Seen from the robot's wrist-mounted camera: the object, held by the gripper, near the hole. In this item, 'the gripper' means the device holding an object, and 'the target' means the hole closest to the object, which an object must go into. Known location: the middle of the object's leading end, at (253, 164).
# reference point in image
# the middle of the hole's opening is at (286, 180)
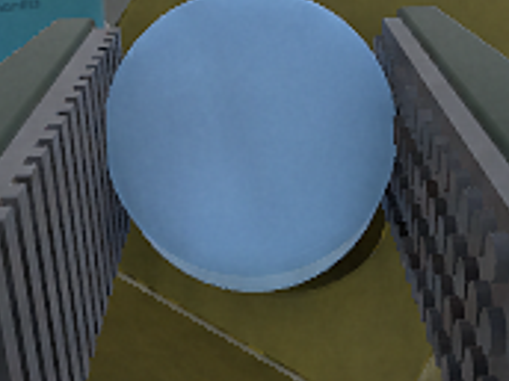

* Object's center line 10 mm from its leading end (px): (252, 146)
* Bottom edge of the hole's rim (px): (286, 292)
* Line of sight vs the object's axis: 11.7 deg
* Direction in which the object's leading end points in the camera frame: [-0.03, 0.07, 1.00]
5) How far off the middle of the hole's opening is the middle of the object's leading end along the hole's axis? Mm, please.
Hard to tell from nearly end-on: roughly 17 to 32 mm. A look from the side would help.
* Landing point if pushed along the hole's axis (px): (255, 195)
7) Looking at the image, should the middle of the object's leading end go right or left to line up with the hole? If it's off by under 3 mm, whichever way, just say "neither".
Right
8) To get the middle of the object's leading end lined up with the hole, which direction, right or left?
Right
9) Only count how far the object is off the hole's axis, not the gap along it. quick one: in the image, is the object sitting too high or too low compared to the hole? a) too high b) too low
b
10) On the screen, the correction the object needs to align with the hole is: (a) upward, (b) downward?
(a) upward
